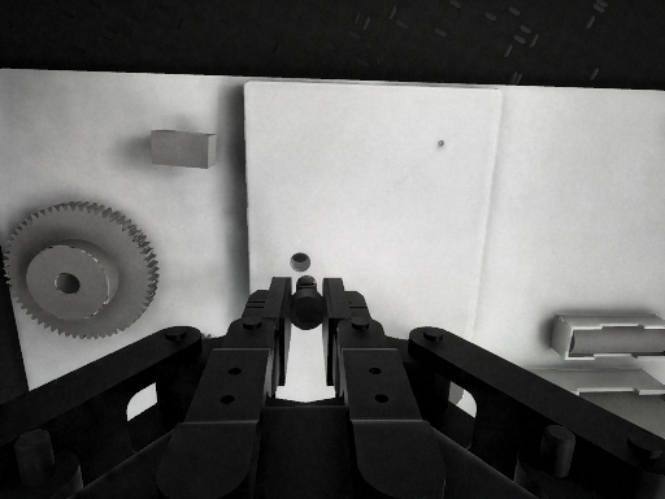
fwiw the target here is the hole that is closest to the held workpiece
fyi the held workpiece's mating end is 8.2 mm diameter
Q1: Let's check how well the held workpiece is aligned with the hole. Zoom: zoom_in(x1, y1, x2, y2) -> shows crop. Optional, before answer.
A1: zoom_in(240, 220, 370, 350)
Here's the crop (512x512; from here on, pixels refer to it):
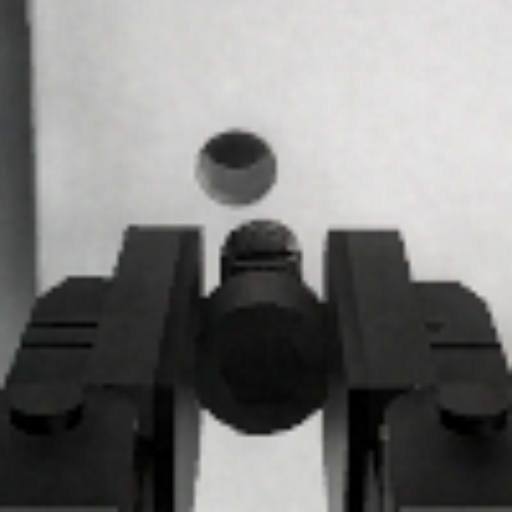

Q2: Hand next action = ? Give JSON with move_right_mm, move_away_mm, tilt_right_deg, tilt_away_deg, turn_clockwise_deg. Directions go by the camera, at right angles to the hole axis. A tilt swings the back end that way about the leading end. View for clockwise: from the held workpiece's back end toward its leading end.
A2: {"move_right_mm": -2.7, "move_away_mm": -3.2, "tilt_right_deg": 0, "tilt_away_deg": 0, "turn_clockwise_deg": 0}

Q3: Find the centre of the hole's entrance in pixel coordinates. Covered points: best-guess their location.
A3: (235, 169)

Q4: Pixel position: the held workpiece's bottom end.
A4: (261, 255)

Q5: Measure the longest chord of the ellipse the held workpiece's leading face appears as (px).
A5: 81 px

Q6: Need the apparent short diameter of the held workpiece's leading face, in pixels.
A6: 75 px

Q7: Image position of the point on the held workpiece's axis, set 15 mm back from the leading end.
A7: (262, 311)

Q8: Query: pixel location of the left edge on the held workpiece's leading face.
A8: (220, 256)

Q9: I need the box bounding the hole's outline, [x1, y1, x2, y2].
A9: [195, 131, 275, 206]

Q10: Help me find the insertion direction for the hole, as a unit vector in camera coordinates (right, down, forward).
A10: [-0.07, -0.29, 0.96]

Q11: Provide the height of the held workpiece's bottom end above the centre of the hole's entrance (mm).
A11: 18.5 mm

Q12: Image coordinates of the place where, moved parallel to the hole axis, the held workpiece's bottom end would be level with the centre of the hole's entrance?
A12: (259, 196)
